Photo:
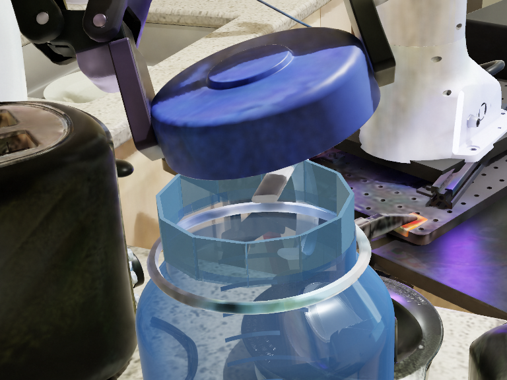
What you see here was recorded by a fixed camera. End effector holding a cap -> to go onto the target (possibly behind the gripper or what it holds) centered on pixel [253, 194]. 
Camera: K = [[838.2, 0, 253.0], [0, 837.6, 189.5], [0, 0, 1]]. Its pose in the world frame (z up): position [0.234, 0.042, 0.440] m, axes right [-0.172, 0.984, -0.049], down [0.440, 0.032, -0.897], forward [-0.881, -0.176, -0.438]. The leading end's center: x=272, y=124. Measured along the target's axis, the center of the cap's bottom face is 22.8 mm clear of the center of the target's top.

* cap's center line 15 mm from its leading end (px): x=258, y=84
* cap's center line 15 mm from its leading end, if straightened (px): x=270, y=80
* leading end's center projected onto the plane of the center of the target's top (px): x=274, y=186

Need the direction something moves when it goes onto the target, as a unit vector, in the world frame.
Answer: [0.00, 0.00, -1.00]

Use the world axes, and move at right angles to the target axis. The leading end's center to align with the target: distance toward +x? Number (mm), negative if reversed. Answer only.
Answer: 7.2

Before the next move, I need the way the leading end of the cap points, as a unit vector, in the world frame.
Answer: [-0.12, 0.25, -0.96]

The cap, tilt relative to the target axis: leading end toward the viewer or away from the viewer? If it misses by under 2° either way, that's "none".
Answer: away

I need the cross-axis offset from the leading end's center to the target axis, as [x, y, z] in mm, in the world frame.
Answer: [7.2, -6.3, 0.0]

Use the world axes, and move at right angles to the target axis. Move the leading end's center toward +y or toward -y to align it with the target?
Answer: -y

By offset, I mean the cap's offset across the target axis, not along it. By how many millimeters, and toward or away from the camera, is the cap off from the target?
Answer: 5.9 mm away from the camera.

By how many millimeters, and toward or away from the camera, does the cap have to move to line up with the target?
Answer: 5.9 mm toward the camera.
